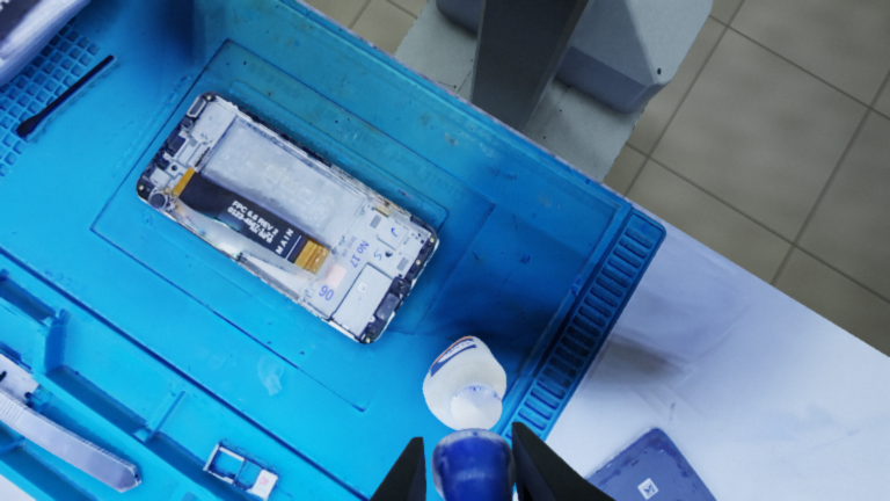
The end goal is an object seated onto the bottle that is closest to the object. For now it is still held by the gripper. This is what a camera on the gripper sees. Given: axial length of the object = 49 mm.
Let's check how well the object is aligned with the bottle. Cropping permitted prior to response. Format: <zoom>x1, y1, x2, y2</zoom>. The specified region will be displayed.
<zoom>360, 331, 530, 501</zoom>
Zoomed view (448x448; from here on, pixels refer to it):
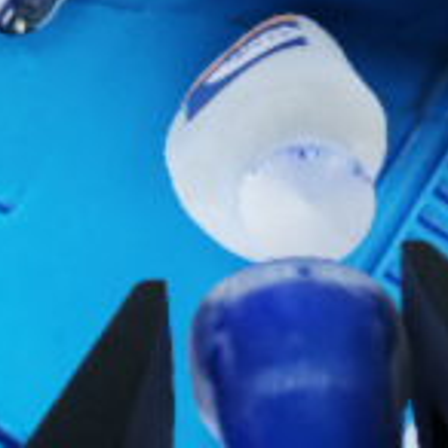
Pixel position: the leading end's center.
(294, 337)
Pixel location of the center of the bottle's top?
(306, 203)
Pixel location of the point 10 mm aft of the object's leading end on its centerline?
(309, 421)
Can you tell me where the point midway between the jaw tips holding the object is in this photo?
(285, 309)
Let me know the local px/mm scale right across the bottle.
7.6
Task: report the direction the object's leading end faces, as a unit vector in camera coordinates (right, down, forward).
[-0.06, -0.25, 0.97]
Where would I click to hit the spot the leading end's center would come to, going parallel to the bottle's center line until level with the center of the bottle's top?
(281, 246)
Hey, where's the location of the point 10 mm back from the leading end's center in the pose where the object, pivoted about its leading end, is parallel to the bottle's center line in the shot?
(302, 388)
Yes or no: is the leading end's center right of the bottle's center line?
No
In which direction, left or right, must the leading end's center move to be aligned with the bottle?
Right
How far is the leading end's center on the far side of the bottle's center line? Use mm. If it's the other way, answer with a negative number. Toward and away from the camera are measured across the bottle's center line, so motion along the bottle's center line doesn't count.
4.8
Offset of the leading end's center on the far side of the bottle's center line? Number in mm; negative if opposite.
4.8
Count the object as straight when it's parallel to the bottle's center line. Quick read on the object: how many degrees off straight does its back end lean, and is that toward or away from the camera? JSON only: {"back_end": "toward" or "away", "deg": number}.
{"back_end": "away", "deg": 20}
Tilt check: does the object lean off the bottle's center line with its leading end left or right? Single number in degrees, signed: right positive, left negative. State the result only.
0
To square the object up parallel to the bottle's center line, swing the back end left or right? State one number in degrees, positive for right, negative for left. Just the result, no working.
0
